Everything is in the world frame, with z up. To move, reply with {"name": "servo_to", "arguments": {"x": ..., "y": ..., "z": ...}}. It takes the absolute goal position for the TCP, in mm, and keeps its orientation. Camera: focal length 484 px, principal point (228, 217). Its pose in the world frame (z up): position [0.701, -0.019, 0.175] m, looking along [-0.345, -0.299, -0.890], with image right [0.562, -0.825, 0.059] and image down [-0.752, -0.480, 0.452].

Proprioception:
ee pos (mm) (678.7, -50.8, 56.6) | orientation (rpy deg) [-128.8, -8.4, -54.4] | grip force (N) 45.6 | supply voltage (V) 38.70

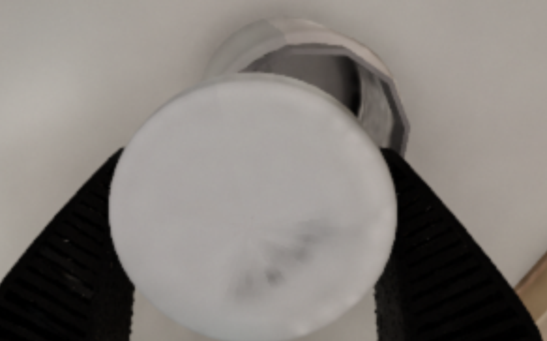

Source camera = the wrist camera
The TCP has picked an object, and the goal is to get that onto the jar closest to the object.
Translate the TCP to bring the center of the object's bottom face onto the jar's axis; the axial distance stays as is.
{"name": "servo_to", "arguments": {"x": 693.0, "y": -62.3, "z": 56.6}}
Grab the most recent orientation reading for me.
[-128.8, -8.4, -54.4]
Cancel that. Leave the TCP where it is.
{"name": "servo_to", "arguments": {"x": 678.7, "y": -50.8, "z": 56.6}}
